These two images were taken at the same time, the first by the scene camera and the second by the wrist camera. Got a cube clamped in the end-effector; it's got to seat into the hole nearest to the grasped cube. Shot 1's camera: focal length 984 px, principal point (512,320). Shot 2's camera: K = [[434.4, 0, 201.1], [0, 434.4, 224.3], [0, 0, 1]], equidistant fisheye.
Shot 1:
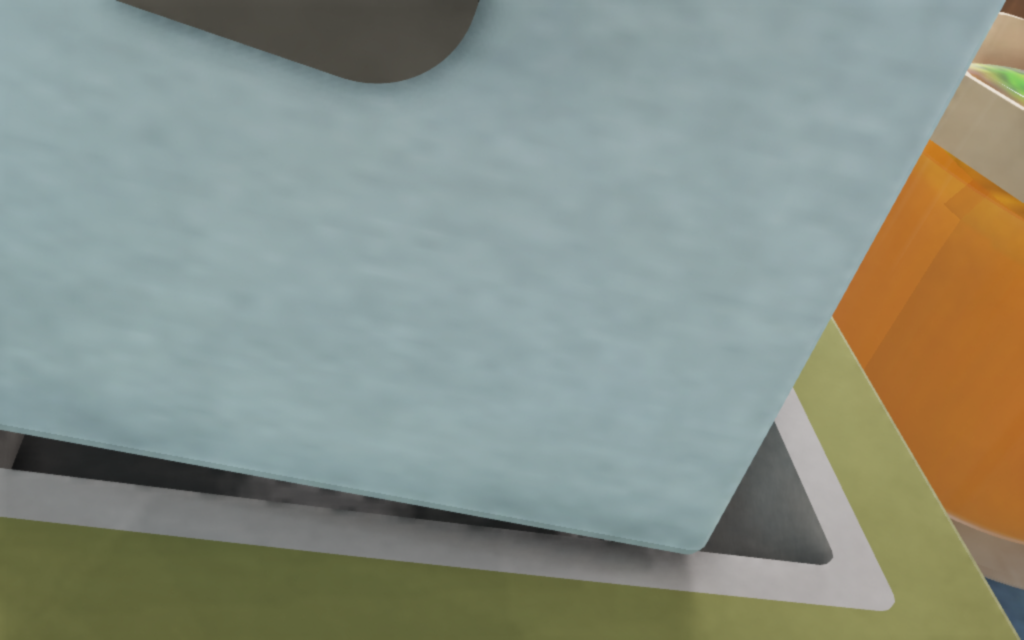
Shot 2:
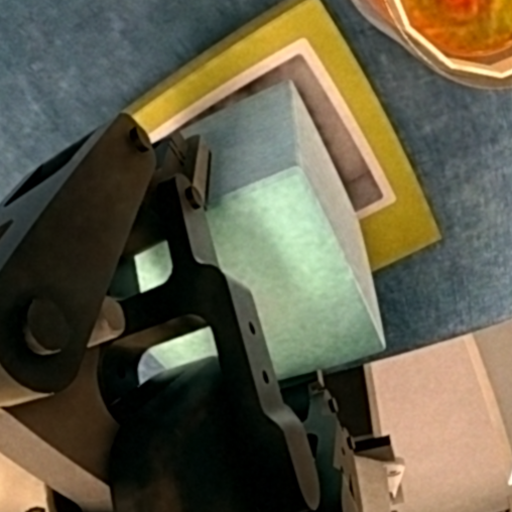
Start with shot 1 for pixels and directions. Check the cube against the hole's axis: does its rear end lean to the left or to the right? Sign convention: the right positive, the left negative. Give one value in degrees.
-1

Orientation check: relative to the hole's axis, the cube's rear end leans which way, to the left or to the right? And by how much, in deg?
Left, 1°

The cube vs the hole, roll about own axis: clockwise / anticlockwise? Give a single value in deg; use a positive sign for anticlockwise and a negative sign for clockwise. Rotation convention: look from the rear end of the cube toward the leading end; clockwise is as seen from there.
-5

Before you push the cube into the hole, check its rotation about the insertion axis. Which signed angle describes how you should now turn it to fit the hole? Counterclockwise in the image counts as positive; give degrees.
+5°

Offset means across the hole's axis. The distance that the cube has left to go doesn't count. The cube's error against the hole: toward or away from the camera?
Toward

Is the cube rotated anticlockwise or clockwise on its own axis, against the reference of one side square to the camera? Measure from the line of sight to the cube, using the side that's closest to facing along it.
Clockwise
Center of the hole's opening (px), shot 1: (414,257)
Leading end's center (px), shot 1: (319,232)
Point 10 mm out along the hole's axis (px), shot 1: (435,177)
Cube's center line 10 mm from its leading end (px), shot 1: (334,147)
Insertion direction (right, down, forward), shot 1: [-0.27, 0.78, 0.56]
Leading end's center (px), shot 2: (248,188)
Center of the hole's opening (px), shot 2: (268,173)
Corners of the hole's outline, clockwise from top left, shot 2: (143,150), (299,50), (384,197), (242,267)
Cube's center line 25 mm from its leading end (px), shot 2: (245,223)
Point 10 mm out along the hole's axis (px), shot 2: (268,185)
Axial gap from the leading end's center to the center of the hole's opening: 2 mm
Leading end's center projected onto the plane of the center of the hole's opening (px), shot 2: (248,186)
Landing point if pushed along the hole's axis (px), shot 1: (316,245)
